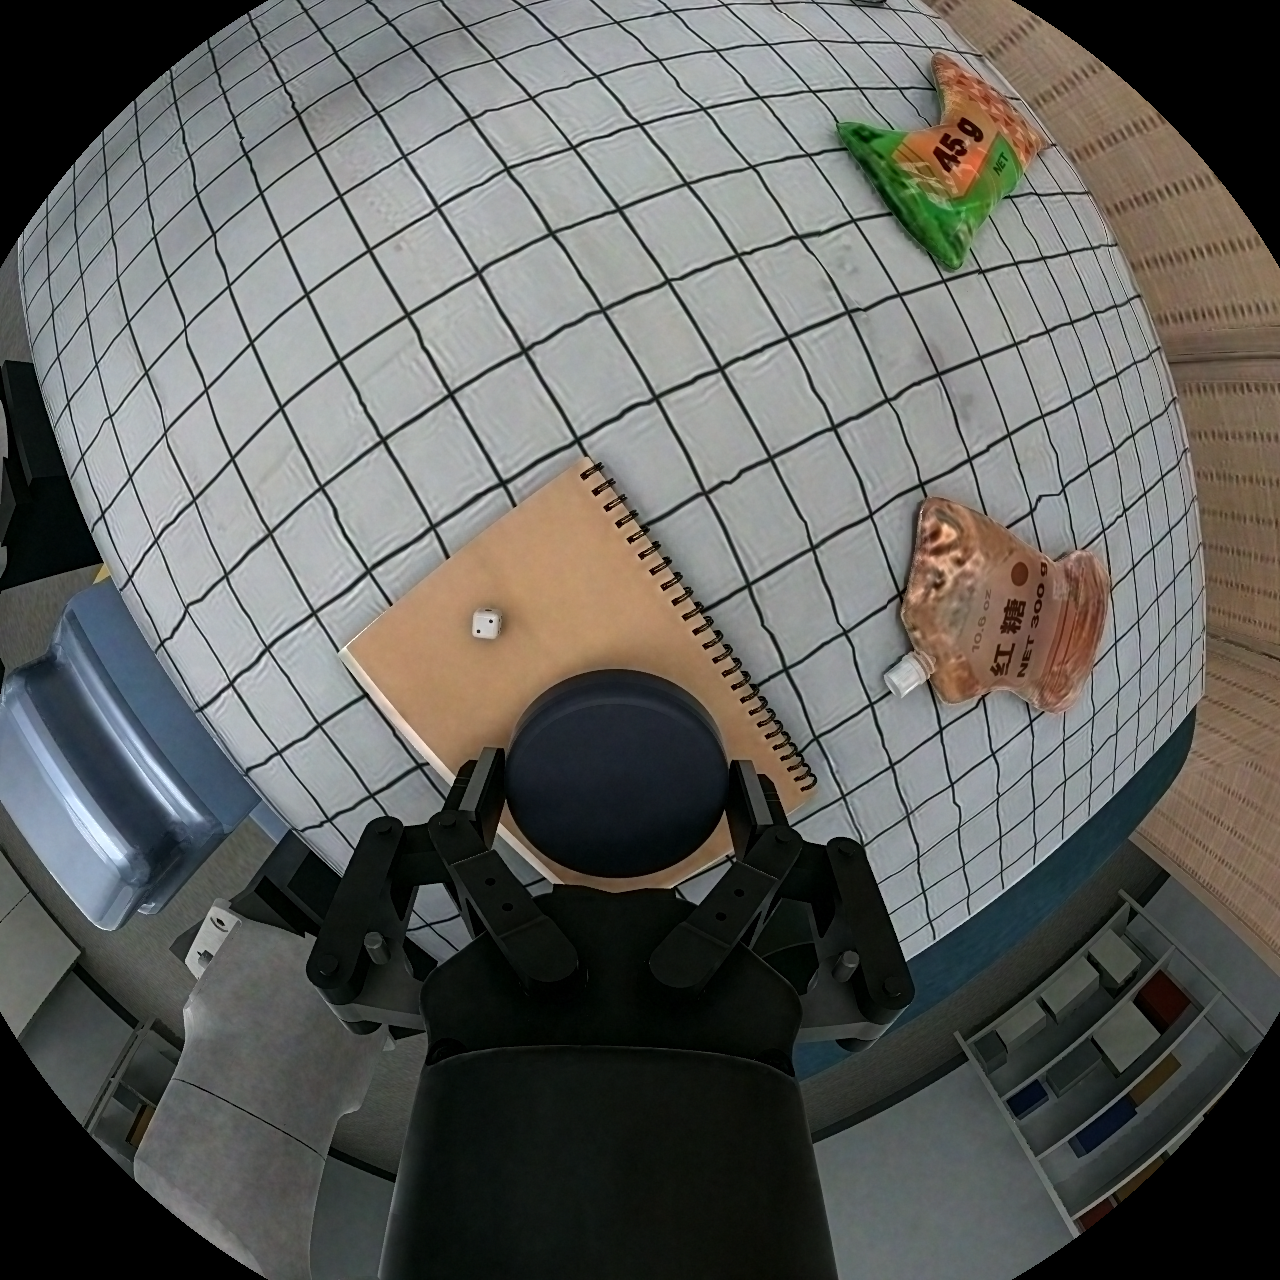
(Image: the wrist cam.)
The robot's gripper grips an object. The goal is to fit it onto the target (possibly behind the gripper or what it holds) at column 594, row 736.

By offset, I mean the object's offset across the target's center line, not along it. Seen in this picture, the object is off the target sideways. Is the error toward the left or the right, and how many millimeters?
Toward the right, 8.2 mm

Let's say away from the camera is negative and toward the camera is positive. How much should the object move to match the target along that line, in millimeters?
-10.9 mm

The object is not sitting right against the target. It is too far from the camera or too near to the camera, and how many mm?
Too near to the camera, by 10.9 mm.

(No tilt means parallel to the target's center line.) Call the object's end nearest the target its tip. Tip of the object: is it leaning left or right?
Right.
